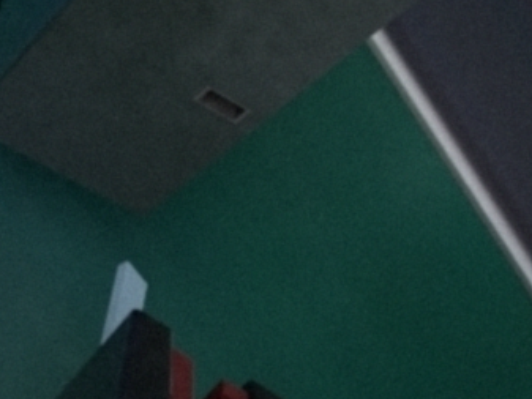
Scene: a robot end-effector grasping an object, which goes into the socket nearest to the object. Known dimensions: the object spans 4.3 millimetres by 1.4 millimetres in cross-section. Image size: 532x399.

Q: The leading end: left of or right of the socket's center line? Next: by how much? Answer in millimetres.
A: Left, 6.2 mm

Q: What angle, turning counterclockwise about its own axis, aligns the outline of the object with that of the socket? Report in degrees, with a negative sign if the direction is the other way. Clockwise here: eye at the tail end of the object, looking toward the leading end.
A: 21

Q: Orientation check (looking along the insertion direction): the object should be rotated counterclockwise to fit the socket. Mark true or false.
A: True

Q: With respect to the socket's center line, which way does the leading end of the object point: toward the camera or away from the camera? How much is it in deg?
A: Away, 17°
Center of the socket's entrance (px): (222, 104)
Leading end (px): (132, 274)
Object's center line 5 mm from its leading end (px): (127, 301)
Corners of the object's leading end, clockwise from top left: (118, 265), (127, 261), (147, 284), (138, 288)
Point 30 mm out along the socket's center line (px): (181, 288)
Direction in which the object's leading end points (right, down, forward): [0.15, -0.64, 0.76]
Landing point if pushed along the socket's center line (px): (177, 95)
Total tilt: 17°
